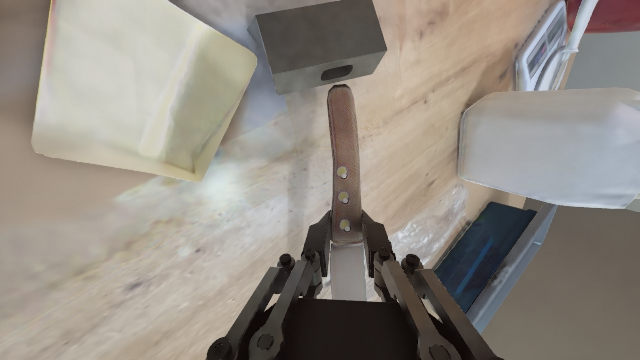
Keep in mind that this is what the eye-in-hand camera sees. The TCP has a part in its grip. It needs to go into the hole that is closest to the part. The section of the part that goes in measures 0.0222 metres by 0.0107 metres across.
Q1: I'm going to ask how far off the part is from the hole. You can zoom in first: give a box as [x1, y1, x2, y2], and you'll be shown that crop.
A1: [280, 40, 410, 170]
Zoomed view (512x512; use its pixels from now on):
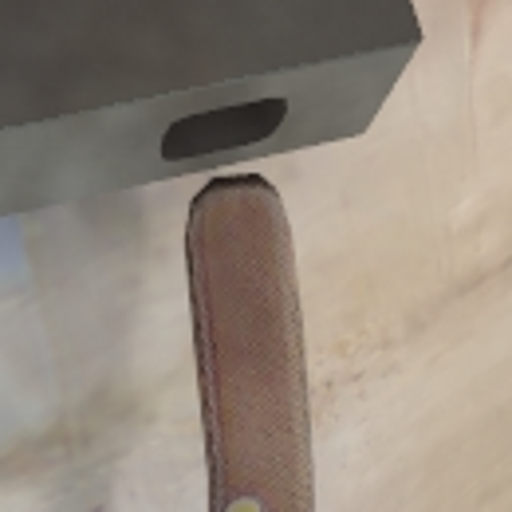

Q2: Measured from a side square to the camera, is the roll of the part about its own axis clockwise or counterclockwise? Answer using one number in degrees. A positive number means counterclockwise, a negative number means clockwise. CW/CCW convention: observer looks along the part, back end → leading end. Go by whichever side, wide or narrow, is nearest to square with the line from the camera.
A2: -5.4

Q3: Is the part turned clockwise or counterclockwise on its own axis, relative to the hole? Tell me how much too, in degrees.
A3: 9.1 degrees counterclockwise

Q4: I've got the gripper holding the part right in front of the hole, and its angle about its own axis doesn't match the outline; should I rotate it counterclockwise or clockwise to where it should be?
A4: Rotate it 9.1° clockwise.

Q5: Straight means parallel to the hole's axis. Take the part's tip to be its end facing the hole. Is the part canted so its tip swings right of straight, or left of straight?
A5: Right

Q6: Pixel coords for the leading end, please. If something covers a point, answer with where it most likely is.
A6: (234, 182)

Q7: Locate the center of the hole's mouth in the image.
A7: (223, 130)

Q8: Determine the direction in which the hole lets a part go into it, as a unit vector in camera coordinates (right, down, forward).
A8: [-0.28, -0.96, 0.03]

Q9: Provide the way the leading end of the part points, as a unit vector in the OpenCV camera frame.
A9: [-0.07, -1.00, -0.02]

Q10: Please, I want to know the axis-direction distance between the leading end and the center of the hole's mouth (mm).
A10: 9.1

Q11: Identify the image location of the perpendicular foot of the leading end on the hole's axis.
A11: (236, 173)

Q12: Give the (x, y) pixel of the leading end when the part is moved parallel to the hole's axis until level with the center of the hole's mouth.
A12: (221, 139)
